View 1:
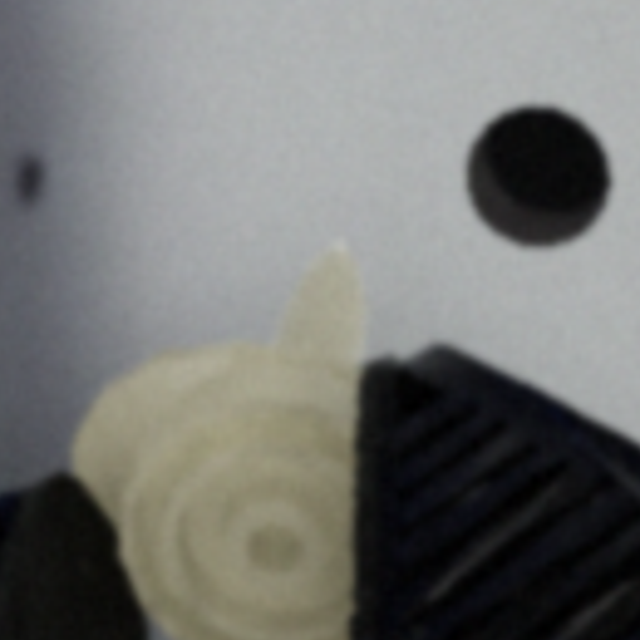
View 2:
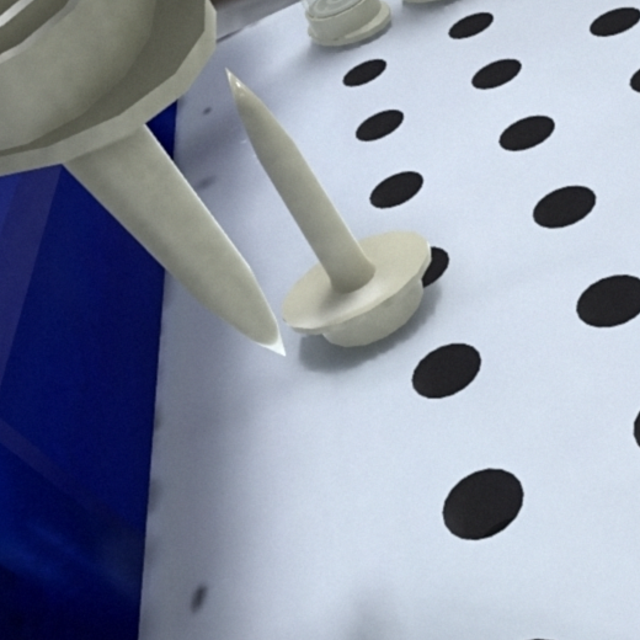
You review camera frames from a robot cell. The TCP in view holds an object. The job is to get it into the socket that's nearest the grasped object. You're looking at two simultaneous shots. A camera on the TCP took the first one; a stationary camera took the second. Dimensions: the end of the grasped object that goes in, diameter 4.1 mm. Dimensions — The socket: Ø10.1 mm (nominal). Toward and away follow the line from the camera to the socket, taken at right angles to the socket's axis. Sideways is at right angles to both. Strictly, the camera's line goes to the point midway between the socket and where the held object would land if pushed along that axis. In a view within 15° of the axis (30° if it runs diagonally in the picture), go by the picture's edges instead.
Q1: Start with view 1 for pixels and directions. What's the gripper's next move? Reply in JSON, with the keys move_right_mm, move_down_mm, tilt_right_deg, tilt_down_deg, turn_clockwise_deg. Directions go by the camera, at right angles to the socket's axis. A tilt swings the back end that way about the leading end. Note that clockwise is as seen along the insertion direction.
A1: {"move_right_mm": 9.5, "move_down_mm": 1.3, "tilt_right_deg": -4, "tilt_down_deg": -12, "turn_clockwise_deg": 0}
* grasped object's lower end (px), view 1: (342, 239)
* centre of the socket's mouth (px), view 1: (538, 176)
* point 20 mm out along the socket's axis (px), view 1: (505, 237)
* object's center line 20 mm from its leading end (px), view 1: (310, 384)
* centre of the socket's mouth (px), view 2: (482, 503)
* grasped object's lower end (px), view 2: (285, 356)
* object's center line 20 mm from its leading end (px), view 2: (161, 210)
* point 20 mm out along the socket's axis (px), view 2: (413, 393)
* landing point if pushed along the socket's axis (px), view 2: (408, 516)
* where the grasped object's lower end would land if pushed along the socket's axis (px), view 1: (406, 153)
